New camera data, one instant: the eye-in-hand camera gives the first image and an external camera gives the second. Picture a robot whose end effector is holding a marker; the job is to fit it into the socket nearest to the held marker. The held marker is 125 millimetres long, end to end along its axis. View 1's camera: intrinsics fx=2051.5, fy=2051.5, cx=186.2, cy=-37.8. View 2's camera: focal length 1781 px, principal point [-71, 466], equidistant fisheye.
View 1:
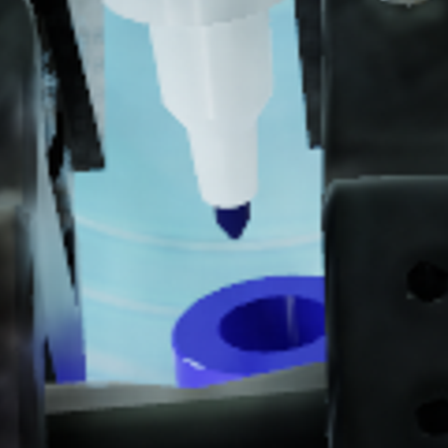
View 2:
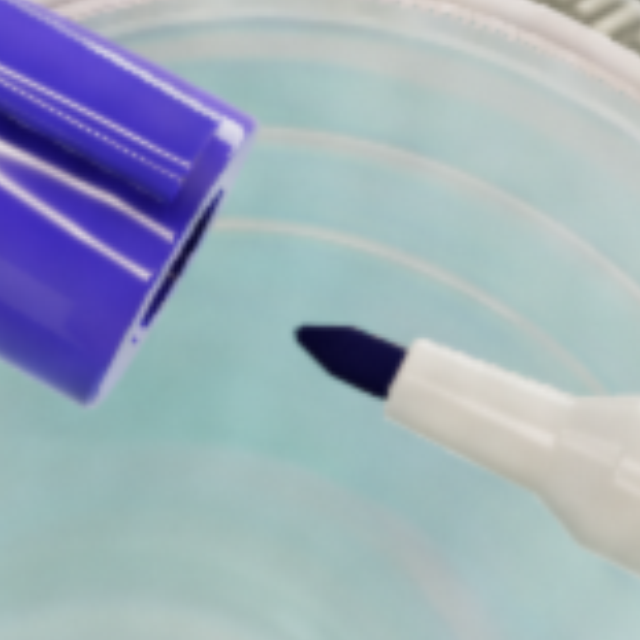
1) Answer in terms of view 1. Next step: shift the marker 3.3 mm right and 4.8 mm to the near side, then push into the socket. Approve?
Not yet. Swing the marker's tail end 10° to the far side, pivoting on its leading end. Then make that move, and guide it straight in.
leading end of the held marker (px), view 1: [235, 239]
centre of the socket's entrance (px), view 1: [275, 325]
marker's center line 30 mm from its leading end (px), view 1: [210, 37]
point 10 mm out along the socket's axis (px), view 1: [268, 252]
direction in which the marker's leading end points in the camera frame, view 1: [0.10, 0.74, 0.66]
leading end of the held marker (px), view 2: [293, 330]
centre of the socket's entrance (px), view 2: [177, 262]
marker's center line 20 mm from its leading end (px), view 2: [576, 453]
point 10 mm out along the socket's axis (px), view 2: [317, 341]
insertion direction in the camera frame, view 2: [-0.86, -0.50, 0.14]
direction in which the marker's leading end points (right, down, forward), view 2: [-0.87, -0.40, 0.29]
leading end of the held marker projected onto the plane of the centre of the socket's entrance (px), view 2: [182, 267]
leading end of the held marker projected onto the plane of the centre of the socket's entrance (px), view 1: [241, 298]

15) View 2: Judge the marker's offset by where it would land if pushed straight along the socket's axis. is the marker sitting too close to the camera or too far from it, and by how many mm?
too far from the camera, 5.8 mm

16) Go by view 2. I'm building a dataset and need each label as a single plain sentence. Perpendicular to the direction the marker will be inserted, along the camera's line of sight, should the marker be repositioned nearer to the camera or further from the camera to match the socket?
It should be repositioned nearer to the camera.

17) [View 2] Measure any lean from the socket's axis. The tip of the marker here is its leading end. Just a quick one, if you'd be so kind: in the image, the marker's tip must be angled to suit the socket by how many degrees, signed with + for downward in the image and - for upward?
-6°

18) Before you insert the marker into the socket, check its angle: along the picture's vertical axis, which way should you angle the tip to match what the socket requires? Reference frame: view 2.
Up

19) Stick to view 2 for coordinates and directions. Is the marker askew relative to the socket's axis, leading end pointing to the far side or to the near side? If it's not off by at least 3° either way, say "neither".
far side

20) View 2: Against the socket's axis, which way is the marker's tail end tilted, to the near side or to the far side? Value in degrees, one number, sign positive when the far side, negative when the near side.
-8
